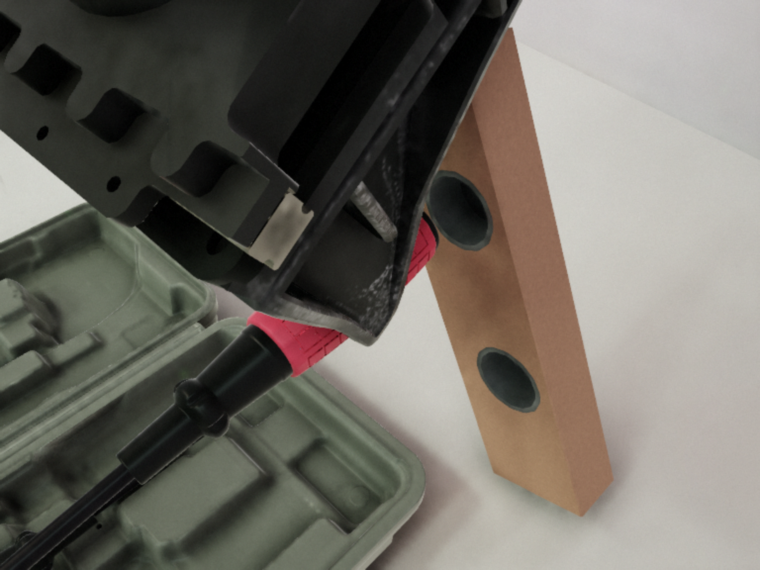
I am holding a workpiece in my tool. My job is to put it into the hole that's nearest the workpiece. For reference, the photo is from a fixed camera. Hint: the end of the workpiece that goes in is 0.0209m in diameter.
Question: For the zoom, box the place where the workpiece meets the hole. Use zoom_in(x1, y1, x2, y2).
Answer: zoom_in(150, 80, 540, 470)
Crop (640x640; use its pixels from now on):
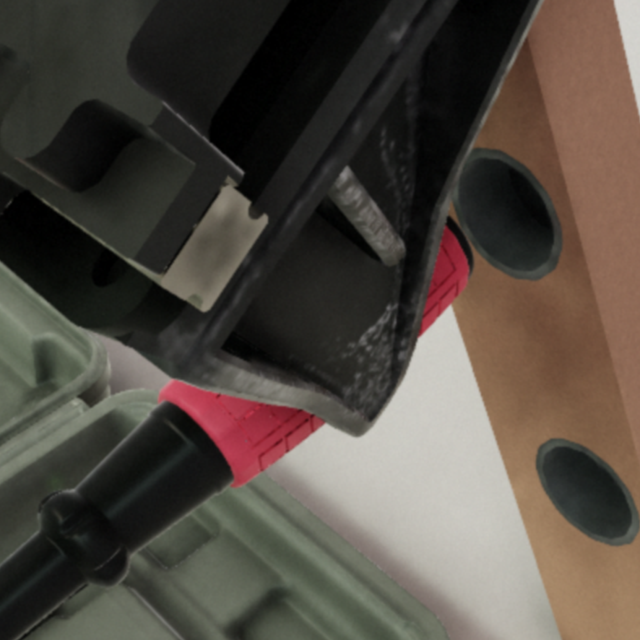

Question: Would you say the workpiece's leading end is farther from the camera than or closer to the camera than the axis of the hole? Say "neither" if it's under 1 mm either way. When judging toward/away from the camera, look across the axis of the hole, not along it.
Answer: farther

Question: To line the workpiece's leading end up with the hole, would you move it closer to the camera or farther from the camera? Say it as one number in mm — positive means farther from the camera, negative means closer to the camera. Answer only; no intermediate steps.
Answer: -1.7

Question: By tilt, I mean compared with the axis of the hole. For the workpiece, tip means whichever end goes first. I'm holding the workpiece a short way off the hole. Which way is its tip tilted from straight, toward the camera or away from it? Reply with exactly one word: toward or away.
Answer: toward

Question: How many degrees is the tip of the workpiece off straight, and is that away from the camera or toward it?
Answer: 4°, toward the camera

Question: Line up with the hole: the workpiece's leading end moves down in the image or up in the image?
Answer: down

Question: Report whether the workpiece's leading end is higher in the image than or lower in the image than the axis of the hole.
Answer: higher

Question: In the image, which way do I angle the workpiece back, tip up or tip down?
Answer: Tip down

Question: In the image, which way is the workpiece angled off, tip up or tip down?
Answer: Tip up
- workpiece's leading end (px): (441, 235)
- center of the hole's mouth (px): (504, 215)
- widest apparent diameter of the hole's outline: 126 px
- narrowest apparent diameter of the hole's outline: 78 px
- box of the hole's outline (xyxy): [458, 158, 553, 271]
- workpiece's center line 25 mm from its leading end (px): (339, 321)
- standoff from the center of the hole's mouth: 12.3 mm
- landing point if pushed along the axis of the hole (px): (489, 203)
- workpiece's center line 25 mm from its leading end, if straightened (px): (333, 305)
